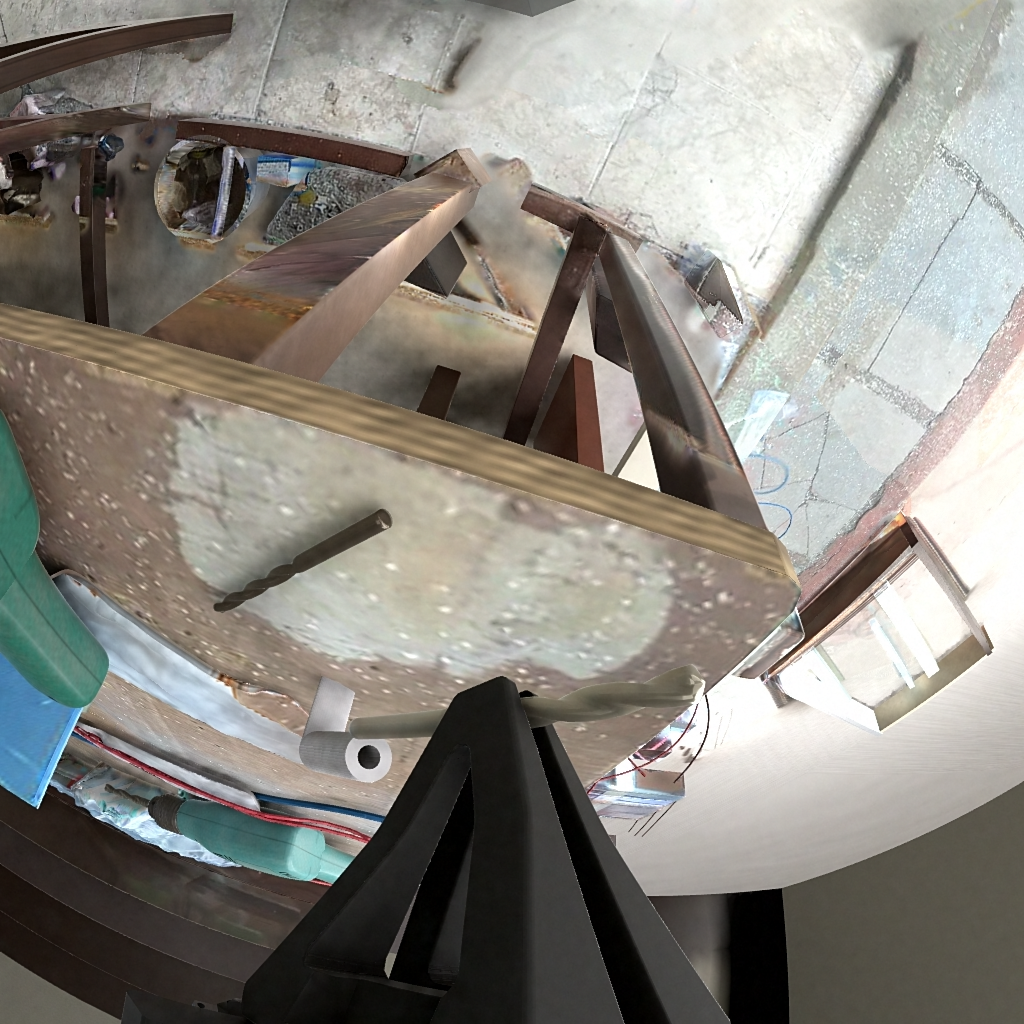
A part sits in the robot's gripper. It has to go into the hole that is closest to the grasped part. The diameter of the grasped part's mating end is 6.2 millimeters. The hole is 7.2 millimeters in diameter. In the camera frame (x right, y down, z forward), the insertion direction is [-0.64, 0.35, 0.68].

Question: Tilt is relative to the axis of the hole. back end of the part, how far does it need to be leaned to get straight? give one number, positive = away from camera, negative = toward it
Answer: -5.5°
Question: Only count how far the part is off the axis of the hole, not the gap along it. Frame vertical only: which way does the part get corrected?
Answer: Toward the bottom
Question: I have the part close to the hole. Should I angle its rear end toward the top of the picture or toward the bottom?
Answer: Bottom
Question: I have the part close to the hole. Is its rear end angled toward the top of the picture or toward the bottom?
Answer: Top
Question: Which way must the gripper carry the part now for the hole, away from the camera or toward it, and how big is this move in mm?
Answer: Away from the camera, 5 mm.
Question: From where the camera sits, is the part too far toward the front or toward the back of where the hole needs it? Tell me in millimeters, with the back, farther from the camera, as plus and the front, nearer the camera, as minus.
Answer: -5 mm
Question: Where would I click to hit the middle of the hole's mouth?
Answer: [369, 757]
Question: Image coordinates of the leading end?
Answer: [358, 728]
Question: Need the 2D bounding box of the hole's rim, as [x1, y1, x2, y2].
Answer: [357, 745, 380, 769]
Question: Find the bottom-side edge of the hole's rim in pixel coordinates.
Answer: [369, 769]
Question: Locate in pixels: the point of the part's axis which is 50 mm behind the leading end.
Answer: [478, 718]
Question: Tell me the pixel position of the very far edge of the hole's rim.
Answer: [380, 757]
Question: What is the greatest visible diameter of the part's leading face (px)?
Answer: 22 px
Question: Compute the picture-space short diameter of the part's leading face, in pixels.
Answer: 19 px
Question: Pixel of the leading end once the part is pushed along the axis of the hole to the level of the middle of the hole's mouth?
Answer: [351, 728]
